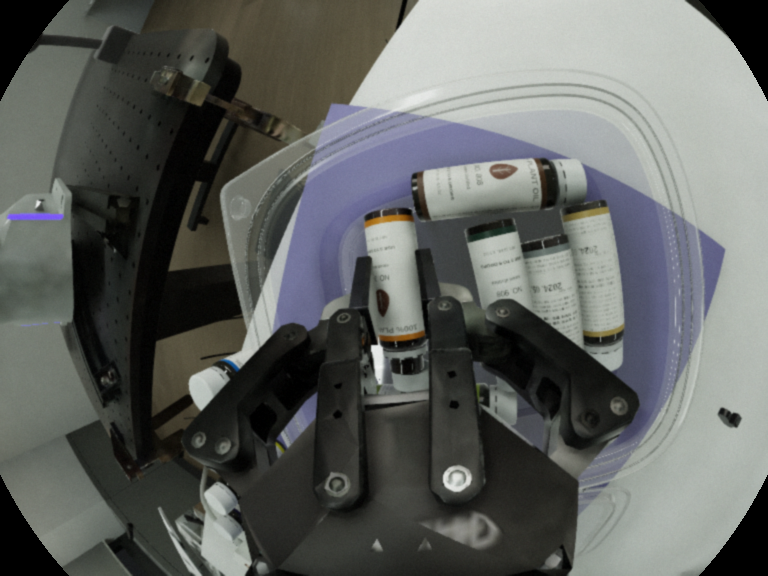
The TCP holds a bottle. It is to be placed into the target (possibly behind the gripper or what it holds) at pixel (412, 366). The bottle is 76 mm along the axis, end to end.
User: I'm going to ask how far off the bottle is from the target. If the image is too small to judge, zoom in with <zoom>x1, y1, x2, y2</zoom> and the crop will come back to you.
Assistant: <zoom>310, 240, 490, 420</zoom>
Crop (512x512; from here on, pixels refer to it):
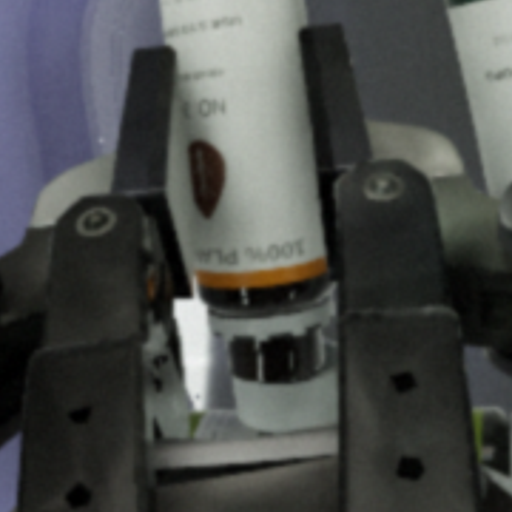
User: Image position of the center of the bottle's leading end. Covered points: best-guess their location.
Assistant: x=276, y=366
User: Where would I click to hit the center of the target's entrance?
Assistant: x=291, y=359
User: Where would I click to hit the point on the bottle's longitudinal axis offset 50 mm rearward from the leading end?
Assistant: x=241, y=76
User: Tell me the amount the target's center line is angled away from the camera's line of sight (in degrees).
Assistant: 67.8°
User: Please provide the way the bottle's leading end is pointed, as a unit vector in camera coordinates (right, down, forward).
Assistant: [0.13, 0.99, 0.03]
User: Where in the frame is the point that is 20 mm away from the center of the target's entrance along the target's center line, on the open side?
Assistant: x=279, y=252
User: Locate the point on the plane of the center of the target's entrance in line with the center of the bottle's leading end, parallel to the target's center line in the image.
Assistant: x=277, y=373
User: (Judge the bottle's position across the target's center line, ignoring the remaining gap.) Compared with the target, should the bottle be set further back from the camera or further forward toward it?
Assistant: Further back
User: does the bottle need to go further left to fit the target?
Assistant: no
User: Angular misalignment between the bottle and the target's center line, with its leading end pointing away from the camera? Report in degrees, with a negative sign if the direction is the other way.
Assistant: -4.6
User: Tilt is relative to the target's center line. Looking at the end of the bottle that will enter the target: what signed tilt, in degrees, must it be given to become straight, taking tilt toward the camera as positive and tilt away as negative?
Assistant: -4.6°
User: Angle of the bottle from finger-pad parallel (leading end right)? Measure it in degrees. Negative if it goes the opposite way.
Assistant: 0.1
